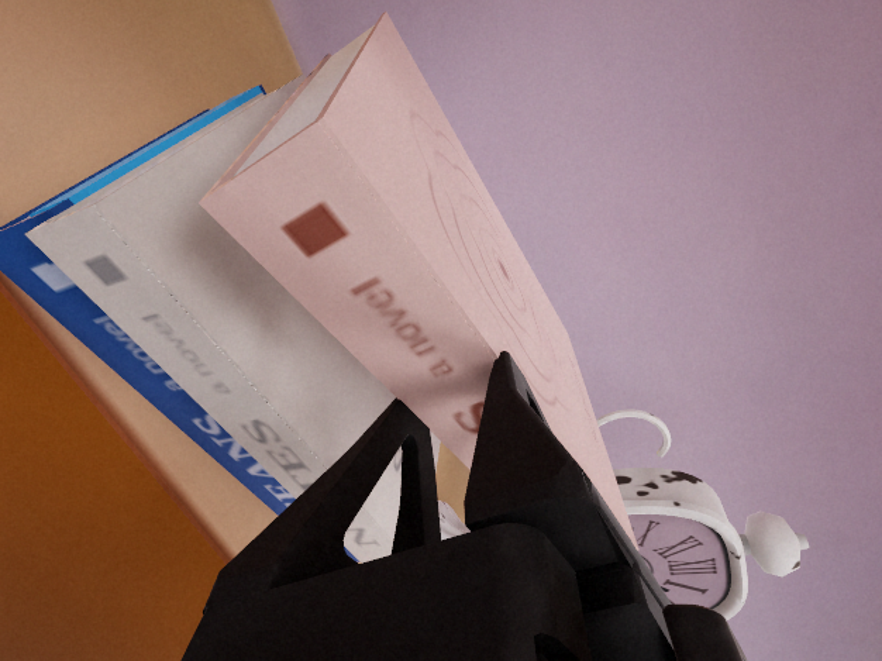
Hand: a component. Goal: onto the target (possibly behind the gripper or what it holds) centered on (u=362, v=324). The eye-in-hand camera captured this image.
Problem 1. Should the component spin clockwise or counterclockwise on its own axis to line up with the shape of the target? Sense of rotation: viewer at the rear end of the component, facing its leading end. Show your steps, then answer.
Across its leading end, its midline runs from (285, 102) to (542, 437)
Matched to the target, that would run from (291, 96) to (544, 448)
So it's rolled about 4° counterclockwise
=> Clockwise

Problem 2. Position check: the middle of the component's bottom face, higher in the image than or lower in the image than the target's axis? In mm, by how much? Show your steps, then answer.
Leading end at (450, 318), target at (362, 324)
Gap along the axis ≈ 55.0 mm
Pushed straight on, it lands at (355, 340)
Its miss has a component of 13.6 px toward the bottom of the picture
Scale that way ≈ 1.83 px/mm
Offset = 13.6 / 1.83 = 7.4 mm
=> Lower, 7.4 mm

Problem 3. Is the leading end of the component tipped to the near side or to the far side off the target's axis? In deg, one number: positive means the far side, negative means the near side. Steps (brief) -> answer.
If it were straight, the component would be seen about 72° from end-on
It's seen about 72° from end-on
Its rear end leans 72 - 72 = 0°
=> 0

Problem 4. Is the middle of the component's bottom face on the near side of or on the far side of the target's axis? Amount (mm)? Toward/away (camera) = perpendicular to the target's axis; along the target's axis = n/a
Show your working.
Leading end at (450, 318), target at (362, 324)
Gap along the axis ≈ 55.0 mm
Pushed straight on, it lands at (355, 340)
Its miss has a component of 10.6 px to the near side
Scale that way ≈ 0.9 px/mm
Offset = 10.6 / 0.9 = 11.8 mm
=> Near side, 11.8 mm

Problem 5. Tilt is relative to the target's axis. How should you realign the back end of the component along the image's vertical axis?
Tilt it down

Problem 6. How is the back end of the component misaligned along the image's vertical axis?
Tilted up

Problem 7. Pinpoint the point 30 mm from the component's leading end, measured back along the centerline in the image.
(504, 293)

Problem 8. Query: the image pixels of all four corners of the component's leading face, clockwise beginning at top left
(325, 55), (524, 351), (569, 568), (197, 204)

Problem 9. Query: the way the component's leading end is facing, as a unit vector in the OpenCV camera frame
[-0.86, 0.40, 0.31]

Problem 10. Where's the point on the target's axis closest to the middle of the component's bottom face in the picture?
(453, 302)
